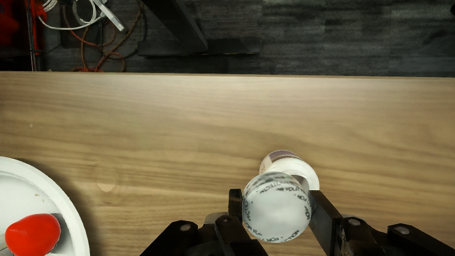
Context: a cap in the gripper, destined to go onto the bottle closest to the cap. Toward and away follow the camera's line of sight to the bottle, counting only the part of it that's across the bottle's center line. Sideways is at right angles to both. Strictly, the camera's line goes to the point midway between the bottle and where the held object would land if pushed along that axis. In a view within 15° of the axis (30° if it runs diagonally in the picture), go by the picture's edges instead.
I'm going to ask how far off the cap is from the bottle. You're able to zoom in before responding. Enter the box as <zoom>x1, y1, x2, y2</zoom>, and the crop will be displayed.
<zoom>160, 76, 340, 256</zoom>
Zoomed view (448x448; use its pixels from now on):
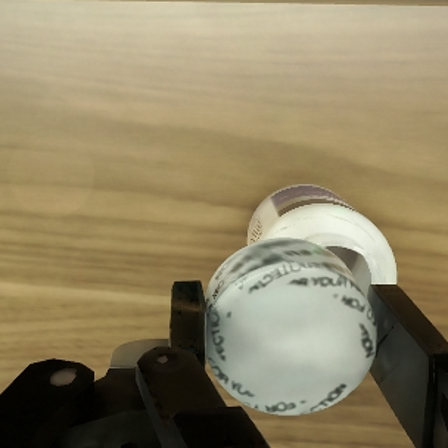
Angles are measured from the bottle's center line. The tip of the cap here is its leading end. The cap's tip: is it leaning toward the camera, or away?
toward
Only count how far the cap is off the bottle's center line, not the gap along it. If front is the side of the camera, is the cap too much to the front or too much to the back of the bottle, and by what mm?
Too much to the front, 10.7 mm.
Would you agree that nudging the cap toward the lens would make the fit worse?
Yes
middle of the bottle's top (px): (334, 293)
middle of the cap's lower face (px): (280, 306)
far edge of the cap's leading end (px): (307, 368)
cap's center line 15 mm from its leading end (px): (291, 339)
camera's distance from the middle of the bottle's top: 20.5 cm
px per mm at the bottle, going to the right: 3.4
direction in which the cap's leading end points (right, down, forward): [0.01, -0.25, 0.97]
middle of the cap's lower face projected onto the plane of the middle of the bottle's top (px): (273, 278)
